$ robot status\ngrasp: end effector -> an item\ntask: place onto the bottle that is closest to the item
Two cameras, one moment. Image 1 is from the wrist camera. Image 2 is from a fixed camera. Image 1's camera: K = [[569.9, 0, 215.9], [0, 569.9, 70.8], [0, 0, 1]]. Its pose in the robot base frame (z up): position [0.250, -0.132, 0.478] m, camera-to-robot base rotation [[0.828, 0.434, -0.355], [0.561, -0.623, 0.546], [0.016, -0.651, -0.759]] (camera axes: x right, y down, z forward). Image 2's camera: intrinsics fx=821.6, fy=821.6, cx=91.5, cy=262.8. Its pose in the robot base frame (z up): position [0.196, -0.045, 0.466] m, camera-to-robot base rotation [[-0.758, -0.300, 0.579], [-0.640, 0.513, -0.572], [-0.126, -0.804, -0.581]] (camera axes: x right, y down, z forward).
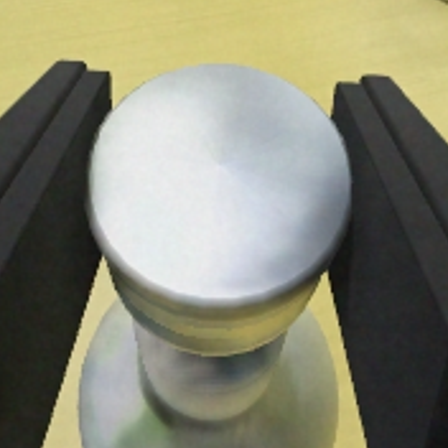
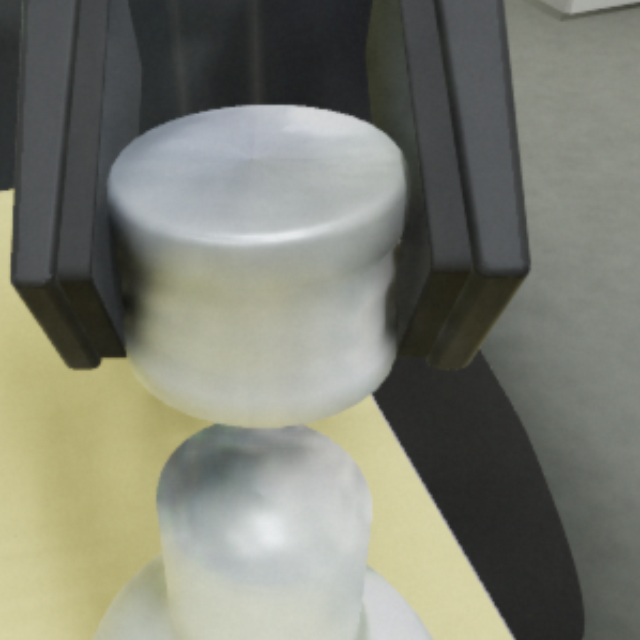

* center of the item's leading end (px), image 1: (215, 241)
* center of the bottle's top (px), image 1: (210, 305)
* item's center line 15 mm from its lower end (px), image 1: (218, 194)
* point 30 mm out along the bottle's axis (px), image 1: (212, 227)
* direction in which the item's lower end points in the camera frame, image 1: [-0.02, 0.60, 0.80]
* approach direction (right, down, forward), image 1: [-0.02, 0.65, 0.76]
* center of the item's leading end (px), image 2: (256, 342)
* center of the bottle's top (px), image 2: (261, 494)
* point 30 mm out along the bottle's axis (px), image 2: (259, 315)
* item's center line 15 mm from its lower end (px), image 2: (253, 225)
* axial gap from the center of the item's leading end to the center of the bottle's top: 26 mm
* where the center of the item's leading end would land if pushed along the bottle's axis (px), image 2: (258, 494)
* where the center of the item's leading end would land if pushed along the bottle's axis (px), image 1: (213, 305)
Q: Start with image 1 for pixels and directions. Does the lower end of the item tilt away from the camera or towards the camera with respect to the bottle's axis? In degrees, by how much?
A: away, 4°
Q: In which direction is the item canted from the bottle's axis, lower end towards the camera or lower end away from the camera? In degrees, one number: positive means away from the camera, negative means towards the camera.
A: +4
